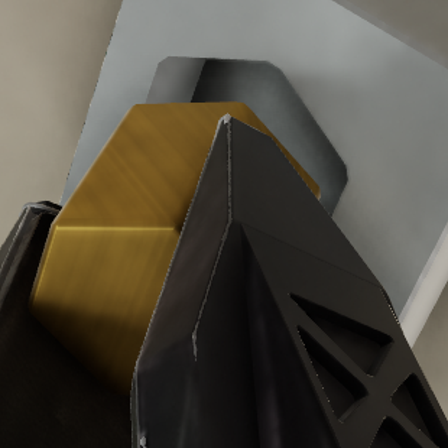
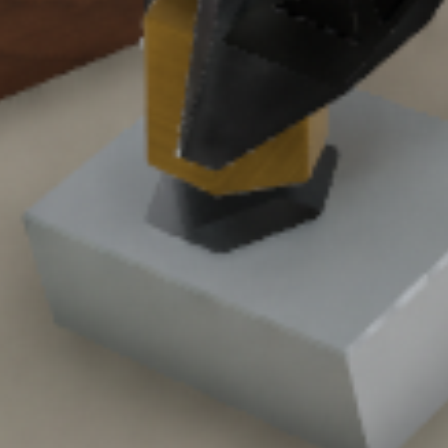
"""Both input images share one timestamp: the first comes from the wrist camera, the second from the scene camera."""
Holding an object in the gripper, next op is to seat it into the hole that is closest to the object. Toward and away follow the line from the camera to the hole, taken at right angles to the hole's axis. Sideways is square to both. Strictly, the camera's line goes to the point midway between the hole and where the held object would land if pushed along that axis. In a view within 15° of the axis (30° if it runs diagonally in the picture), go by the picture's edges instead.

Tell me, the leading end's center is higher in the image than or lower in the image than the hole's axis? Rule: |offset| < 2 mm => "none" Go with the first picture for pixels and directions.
none

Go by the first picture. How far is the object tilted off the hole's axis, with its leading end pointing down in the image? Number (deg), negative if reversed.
-14

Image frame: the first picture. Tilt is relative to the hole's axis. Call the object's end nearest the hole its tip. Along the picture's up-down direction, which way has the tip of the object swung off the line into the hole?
Upward

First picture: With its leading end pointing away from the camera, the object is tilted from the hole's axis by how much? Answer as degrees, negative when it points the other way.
2
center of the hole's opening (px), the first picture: (235, 163)
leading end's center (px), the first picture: (212, 186)
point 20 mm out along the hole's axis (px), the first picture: (125, 254)
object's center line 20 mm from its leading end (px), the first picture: (140, 316)
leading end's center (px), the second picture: (237, 153)
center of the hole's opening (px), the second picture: (242, 185)
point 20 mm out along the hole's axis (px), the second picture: (208, 51)
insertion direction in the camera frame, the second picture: [0.20, 0.82, 0.54]
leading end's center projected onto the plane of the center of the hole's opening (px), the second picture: (245, 185)
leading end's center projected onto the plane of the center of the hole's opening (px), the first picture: (236, 166)

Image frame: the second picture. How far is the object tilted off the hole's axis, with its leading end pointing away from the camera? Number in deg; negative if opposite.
-6

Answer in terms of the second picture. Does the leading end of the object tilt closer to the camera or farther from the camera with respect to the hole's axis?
closer

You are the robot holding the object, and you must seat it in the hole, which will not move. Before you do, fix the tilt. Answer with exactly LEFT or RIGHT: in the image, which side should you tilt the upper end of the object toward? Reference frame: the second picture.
LEFT

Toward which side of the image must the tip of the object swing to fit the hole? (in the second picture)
Right

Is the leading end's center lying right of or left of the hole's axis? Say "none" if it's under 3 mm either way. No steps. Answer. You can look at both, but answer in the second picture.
none

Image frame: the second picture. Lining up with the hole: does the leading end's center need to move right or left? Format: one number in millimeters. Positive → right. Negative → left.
-0.3
